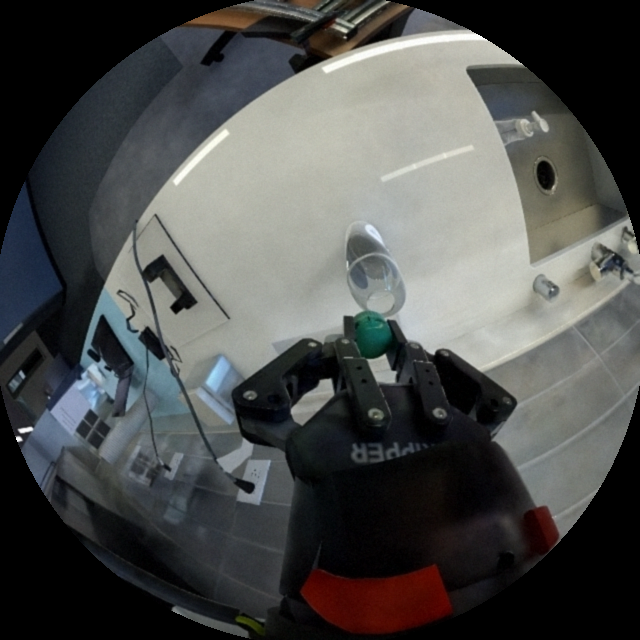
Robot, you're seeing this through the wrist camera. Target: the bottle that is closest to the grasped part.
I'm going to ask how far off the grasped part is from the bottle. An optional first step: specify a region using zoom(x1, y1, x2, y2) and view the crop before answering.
zoom(310, 270, 420, 380)
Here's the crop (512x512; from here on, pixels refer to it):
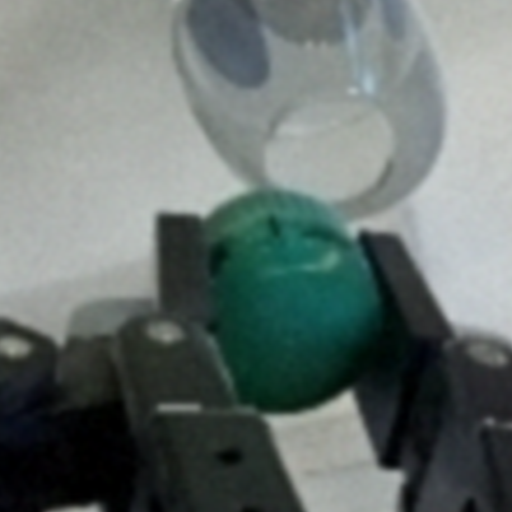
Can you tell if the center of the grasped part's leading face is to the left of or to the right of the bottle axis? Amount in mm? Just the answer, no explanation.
left, 13.2 mm
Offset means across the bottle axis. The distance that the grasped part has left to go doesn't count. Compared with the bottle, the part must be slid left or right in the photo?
Right
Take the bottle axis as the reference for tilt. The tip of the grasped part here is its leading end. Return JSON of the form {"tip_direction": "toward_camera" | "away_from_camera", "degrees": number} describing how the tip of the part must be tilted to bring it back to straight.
{"tip_direction": "toward_camera", "degrees": 11}
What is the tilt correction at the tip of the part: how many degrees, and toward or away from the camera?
11° toward the camera
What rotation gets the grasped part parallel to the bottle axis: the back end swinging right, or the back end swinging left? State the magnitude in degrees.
left, 7 deg
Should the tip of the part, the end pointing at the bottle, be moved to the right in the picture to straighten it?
Yes
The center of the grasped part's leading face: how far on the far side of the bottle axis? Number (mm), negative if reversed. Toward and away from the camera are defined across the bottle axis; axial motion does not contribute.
+5.0
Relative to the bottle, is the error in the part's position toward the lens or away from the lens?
Away from the lens
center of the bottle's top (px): (328, 147)
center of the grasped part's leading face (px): (269, 274)
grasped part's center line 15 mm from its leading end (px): (283, 315)
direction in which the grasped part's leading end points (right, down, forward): [0.06, -0.37, 0.93]
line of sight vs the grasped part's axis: 25 deg
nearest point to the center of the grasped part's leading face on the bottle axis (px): (347, 237)
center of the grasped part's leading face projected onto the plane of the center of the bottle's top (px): (261, 181)
